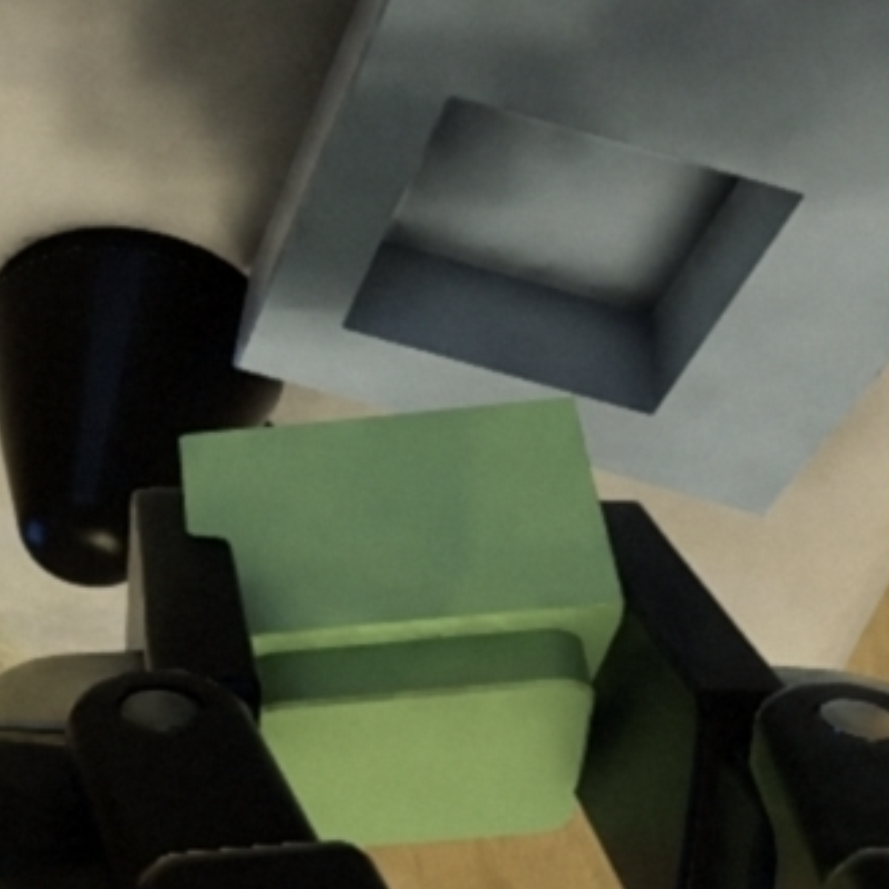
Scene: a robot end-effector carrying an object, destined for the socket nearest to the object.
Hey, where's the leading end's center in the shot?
[376, 521]
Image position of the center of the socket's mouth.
[557, 265]
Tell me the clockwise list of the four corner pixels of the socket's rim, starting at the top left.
[449, 93], [805, 194], [652, 416], [340, 327]
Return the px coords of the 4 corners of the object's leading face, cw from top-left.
[179, 433], [574, 394], [551, 598], [208, 628]
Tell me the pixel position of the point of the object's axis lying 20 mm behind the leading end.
[409, 730]
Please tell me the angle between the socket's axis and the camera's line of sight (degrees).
45 degrees
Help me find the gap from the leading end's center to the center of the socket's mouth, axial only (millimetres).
32 mm
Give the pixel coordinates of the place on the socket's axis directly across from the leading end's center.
[547, 531]
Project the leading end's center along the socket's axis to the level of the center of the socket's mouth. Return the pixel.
[406, 261]
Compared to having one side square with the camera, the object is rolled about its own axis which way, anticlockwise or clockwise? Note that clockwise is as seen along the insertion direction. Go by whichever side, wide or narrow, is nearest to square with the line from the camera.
Clockwise
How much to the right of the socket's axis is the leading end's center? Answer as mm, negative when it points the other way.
-14
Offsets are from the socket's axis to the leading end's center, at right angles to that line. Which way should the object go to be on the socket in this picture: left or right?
right
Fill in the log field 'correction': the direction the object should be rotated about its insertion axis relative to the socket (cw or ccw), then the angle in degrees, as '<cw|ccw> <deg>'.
cw 18
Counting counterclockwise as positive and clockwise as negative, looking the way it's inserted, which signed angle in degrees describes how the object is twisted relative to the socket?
18°
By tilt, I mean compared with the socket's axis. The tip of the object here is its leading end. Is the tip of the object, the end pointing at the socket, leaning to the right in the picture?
No
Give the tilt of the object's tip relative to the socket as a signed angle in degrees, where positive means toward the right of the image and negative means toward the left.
-13°
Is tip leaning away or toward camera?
toward
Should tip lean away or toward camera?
away
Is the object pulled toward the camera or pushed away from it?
pushed
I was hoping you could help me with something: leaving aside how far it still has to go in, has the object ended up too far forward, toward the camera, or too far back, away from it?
back
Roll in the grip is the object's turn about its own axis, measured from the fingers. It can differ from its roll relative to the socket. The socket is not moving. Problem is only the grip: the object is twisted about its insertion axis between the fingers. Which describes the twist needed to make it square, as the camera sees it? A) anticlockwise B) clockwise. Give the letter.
B
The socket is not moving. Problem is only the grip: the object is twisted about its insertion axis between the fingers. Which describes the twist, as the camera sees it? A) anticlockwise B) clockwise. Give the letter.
A
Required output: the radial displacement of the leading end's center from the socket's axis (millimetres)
14 mm
